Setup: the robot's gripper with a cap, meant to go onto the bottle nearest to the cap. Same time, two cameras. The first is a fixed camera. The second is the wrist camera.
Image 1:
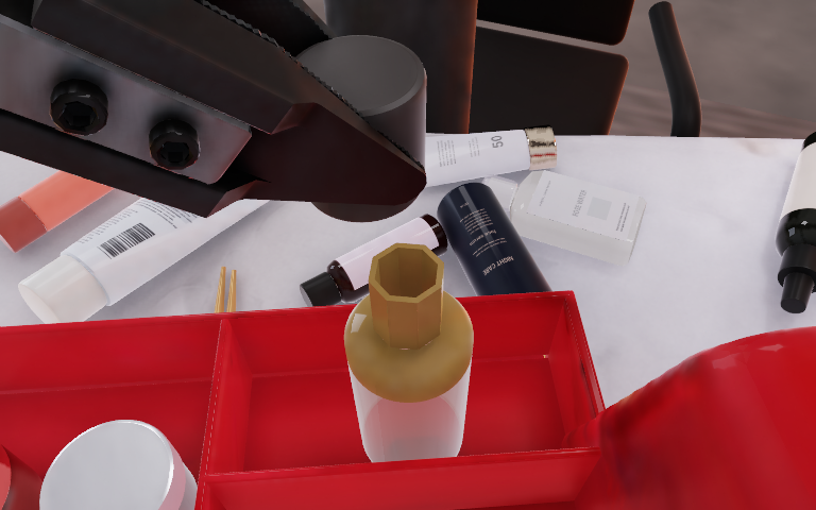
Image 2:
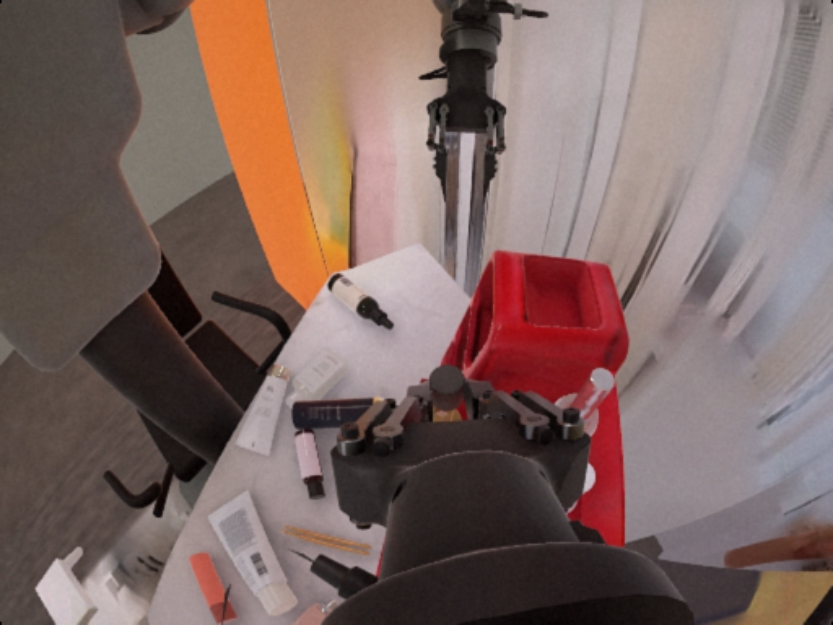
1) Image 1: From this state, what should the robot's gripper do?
Shift the cap 7.1 mm right and 3.6 mm away from the camera. Then guide it straight on.
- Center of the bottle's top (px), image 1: (406, 271)
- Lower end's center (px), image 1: (363, 180)
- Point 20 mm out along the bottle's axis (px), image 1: (403, 210)
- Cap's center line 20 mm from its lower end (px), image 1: (356, 87)
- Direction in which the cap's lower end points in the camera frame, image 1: [0.01, 0.64, 0.77]
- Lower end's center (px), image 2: (446, 397)
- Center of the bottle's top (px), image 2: (442, 408)
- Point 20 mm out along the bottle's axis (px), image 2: (442, 395)
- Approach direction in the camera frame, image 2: [0.04, 0.66, 0.75]
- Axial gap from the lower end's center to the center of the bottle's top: 32.7 mm
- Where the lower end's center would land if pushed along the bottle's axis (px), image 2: (445, 417)
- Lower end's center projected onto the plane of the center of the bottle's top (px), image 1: (374, 286)

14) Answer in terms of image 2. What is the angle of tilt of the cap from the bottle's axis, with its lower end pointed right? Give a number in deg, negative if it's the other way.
1
